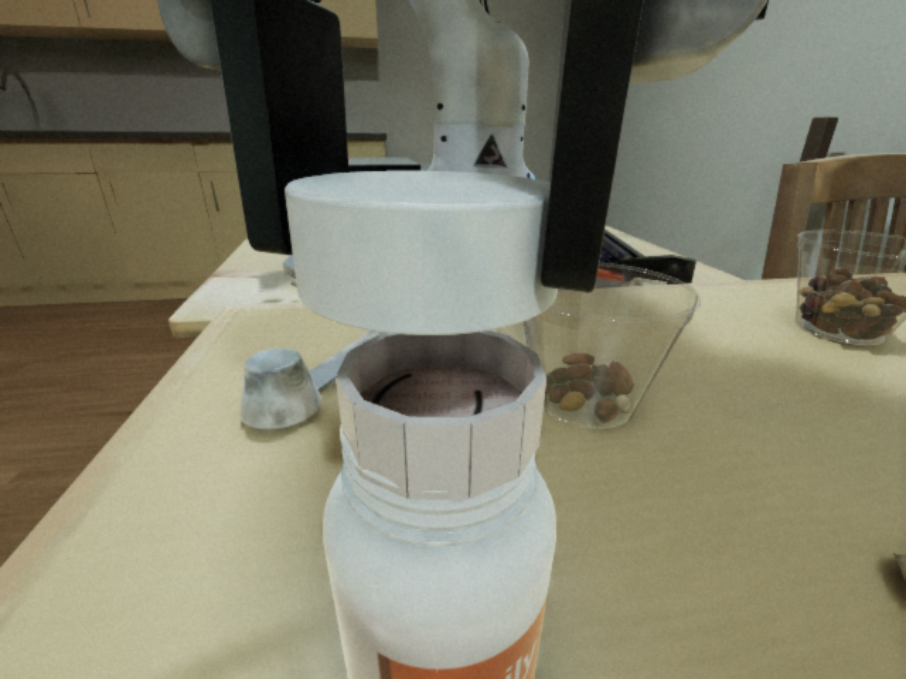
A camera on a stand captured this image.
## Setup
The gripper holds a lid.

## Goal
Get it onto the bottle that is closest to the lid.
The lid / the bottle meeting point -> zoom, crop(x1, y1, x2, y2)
crop(290, 160, 680, 550)
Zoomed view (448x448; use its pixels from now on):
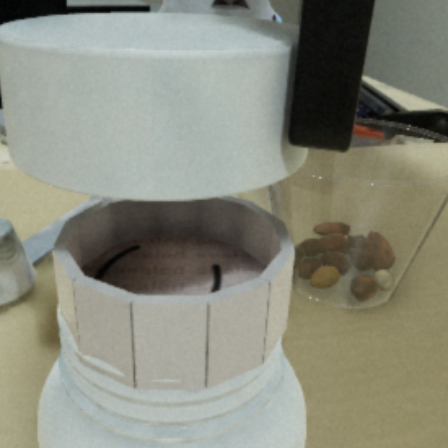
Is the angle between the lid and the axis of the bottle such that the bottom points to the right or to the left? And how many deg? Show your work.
Bottom at [160, 141]
10 mm back along its center line: [160, 75]
If it were straight, that would be at [158, 75]
The difference has a component of 1.2 px to the right
At about 6.89 px/mm, that's 1.2 / 6.89 = 0.2 mm
Its upper end leans asin(0.2 / 10) = 1° that way, so its bottom points to the left
Final answer: Left, 1°
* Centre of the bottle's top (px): [174, 234]
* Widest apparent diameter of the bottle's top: 243 px
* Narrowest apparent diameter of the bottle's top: 116 px
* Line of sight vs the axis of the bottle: 62°
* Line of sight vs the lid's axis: 72°
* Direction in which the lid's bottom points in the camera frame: [-0.02, 0.90, 0.43]
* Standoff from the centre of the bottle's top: 14.9 mm
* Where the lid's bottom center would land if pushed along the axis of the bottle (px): [161, 227]
